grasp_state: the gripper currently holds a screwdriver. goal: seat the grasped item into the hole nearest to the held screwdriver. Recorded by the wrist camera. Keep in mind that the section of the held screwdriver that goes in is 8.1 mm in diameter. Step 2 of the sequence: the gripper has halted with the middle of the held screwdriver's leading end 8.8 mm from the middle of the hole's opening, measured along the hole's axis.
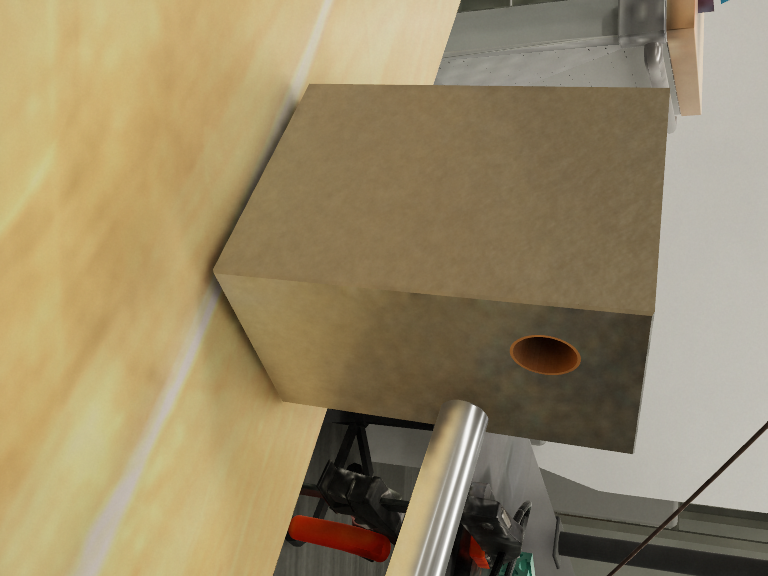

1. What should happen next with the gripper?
Swing the screwdriver's rear end 4° right, pivoting on its leading end. Shift the screwdriver 11 mm right and 8 mm towards the camera. Then guide it straight in.
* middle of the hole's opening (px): (544, 355)
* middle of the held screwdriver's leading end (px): (465, 411)
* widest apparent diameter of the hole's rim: 65 px
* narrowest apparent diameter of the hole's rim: 35 px
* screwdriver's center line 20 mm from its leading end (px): (430, 527)
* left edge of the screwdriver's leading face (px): (441, 404)
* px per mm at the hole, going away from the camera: 3.5
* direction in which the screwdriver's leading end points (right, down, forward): [0.32, -0.76, 0.56]
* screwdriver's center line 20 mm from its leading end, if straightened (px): (438, 528)
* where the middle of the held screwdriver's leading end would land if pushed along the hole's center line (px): (475, 366)
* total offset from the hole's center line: 13 mm
